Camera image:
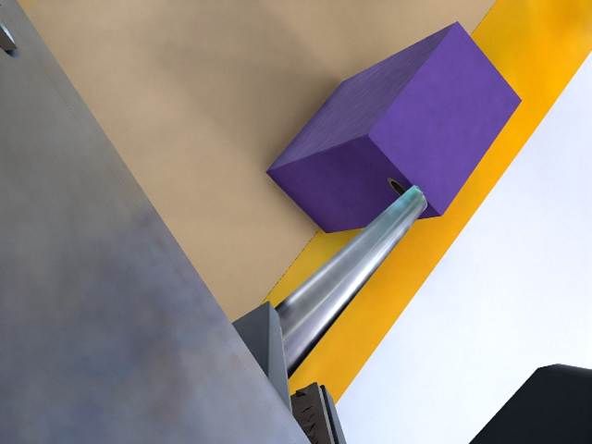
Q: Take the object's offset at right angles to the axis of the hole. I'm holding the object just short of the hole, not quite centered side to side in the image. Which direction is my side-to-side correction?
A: Leftward.
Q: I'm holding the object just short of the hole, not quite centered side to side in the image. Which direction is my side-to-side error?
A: Rightward.
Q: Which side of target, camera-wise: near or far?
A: Near.
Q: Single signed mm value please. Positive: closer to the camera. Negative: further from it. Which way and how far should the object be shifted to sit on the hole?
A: -8
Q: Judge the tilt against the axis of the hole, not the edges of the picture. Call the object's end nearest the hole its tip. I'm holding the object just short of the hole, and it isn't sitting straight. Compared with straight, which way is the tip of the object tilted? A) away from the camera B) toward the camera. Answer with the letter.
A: A
